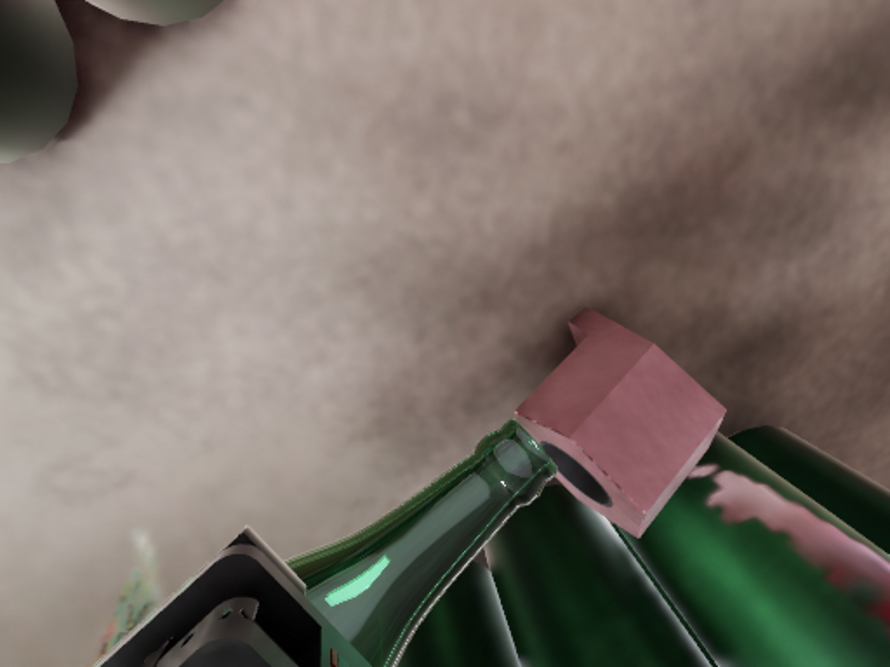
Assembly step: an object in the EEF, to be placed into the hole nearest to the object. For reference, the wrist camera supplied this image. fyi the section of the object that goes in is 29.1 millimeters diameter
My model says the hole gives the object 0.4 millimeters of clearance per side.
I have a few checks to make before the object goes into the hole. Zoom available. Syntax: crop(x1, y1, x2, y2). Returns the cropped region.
crop(370, 317, 720, 667)
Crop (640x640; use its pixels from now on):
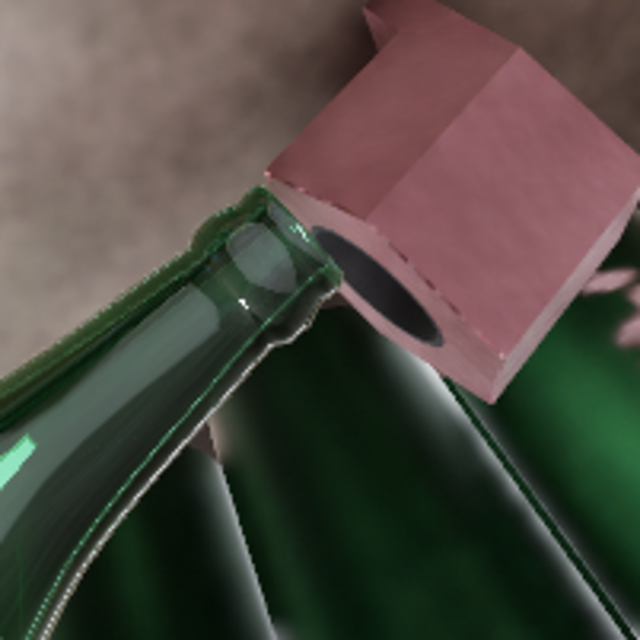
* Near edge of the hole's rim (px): [389, 273]
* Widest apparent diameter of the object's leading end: 132 px
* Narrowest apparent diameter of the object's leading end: 8 px
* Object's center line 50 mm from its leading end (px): [118, 393]
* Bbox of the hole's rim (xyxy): [315, 230, 437, 341]
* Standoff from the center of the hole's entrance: 2.6 mm
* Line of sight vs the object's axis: 86 deg
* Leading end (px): [301, 229]
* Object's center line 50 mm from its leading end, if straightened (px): [128, 417]
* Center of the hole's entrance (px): [373, 285]
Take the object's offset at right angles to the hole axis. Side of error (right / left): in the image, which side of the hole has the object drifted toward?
Left
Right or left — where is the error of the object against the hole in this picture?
Left
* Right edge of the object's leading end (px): [347, 280]
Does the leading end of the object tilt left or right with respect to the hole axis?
Right
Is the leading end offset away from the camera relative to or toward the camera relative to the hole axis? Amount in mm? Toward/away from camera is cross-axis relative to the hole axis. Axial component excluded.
Hard to tell from this view: probably between 13.0 mm toward and 1.0 mm toward. I'd look again from closer, or from another side.
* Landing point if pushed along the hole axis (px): [309, 221]
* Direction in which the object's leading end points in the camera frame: [0.76, -0.65, 0.07]
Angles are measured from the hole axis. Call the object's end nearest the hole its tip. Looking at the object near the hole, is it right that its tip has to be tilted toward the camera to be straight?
No
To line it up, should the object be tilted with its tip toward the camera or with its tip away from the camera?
Tilt it 9° with its tip away from the camera.
